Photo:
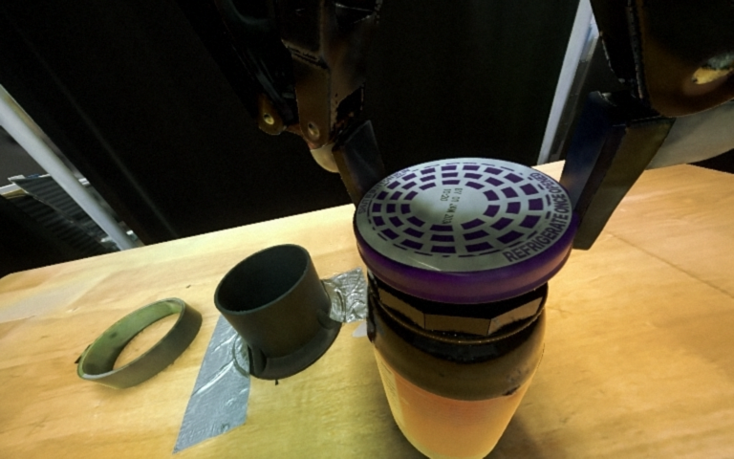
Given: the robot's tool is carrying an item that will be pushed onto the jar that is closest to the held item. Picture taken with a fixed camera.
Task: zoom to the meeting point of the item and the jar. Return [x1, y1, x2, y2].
[260, 80, 610, 430]
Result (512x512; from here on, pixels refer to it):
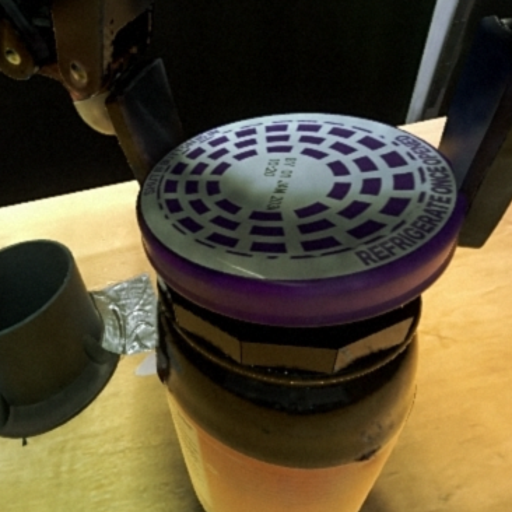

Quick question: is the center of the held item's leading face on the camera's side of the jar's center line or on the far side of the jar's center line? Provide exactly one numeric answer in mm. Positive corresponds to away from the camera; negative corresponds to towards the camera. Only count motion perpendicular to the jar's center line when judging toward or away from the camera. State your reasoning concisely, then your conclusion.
Bottom at (273, 205), jar at (273, 238)
Gap along the axis ≈ 6.7 mm
Pushed straight on, it lands at (273, 227)
Its miss has a component of 10.6 px away from the camera
Scale that way ≈ 2.43 px/mm
Offset = 10.6 / 2.43 = 4.4 mm
Answer: 4.4

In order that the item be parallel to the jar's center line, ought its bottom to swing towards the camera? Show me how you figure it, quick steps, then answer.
If it were straight, the item would be seen about 57° from end-on
It's seen about 52° from end-on
Its back end leans 57 - 52 = 5° towards the camera, so its bottom points away from the camera
Answer: Yes

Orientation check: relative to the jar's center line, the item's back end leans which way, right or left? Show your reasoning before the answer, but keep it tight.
Bottom at (273, 205)
10 mm back along its center line: (273, 170)
If it were straight, that would be at (275, 168)
The difference has a component of 1.8 px left
At about 4.71 px/mm, that's 1.8 / 4.71 = 0.4 mm
Its back end leans asin(0.4 / 10) = 2° that way, so its bottom points right
Answer: Left
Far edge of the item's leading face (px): (276, 141)
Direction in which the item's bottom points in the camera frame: [0.23, 0.76, 0.60]
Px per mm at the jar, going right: 4.3
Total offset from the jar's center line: 4.4 mm
